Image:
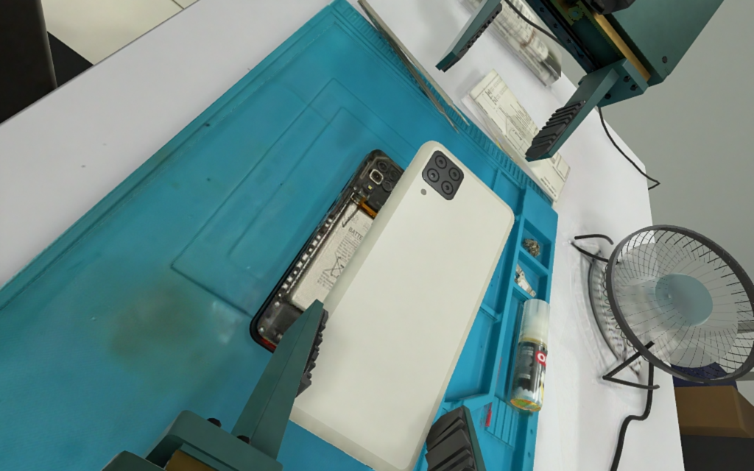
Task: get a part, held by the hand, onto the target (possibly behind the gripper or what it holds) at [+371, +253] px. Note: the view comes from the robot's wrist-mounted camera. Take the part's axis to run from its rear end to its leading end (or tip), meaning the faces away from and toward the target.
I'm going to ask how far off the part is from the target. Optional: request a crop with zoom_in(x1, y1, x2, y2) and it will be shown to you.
zoom_in(120, 1, 590, 471)
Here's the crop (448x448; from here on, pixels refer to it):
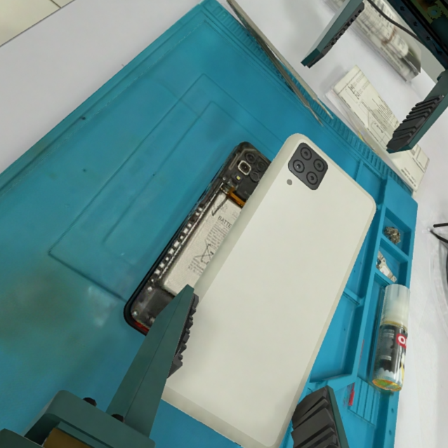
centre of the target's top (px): (239, 241)
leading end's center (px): (280, 273)
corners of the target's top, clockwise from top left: (244, 136), (311, 196), (232, 386), (122, 314)
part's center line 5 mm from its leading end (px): (285, 272)
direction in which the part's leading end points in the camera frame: [-0.45, 0.23, 0.86]
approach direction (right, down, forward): [-0.54, 0.35, 0.77]
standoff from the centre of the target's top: 38.7 mm
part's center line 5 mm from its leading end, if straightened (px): (286, 270)
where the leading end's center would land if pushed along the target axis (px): (244, 287)
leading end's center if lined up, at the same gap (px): (273, 220)
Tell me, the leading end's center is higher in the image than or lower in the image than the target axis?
lower
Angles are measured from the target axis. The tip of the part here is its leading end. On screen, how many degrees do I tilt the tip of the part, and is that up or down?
5°, down
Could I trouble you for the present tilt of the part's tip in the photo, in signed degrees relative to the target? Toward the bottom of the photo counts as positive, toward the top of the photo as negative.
-5°
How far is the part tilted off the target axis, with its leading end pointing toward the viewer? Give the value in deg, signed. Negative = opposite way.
-9
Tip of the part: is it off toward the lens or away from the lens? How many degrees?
Away from the lens, 9°
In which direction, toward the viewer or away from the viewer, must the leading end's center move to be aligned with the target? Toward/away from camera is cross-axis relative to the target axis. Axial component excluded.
away
